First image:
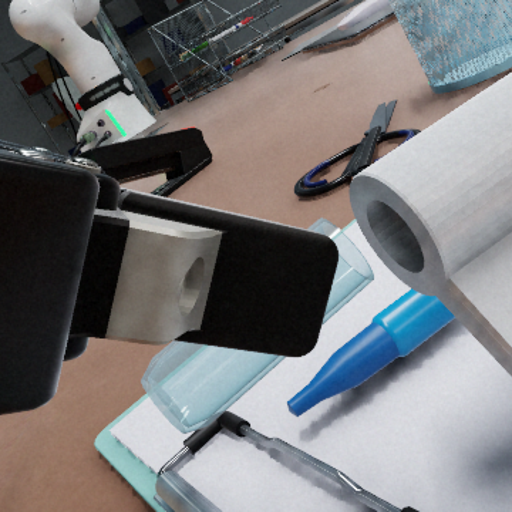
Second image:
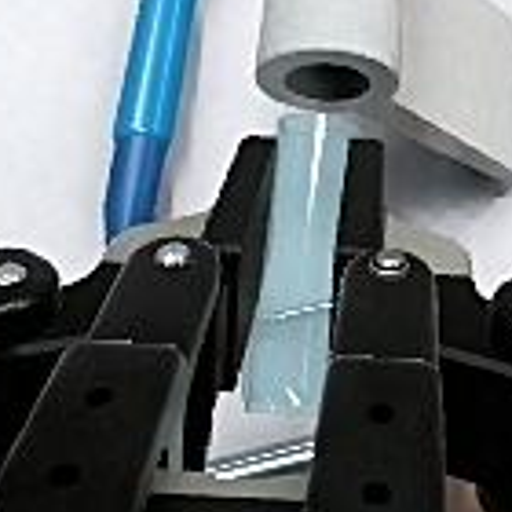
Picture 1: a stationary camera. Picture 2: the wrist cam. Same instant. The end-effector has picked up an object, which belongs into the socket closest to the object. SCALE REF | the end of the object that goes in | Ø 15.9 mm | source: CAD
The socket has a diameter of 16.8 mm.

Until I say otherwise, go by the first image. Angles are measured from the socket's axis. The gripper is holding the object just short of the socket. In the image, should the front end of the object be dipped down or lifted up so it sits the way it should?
down
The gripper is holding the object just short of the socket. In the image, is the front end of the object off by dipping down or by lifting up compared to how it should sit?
up
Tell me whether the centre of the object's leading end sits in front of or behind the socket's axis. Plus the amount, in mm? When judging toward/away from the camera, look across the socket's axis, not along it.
1 mm in front
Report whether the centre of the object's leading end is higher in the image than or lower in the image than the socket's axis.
Higher
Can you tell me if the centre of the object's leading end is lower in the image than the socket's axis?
No
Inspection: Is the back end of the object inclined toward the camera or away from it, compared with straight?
The back end is inclined 5° away from the camera.
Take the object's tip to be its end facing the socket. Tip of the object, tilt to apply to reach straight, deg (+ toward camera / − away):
-5°
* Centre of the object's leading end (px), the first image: [345, 249]
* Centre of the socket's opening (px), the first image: [394, 236]
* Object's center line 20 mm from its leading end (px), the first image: [266, 317]
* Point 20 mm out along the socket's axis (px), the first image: [312, 293]
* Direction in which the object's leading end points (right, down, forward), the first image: [0.76, -0.64, 0.11]
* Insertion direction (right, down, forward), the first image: [0.82, -0.54, 0.19]
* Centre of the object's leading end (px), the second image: [320, 125]
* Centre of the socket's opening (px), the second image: [327, 83]
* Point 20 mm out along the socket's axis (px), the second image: [318, 187]
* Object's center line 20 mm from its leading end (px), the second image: [306, 242]
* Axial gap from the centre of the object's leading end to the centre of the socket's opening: 10 mm
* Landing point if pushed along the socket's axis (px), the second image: [324, 75]
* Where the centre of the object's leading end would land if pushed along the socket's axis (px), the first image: [385, 222]
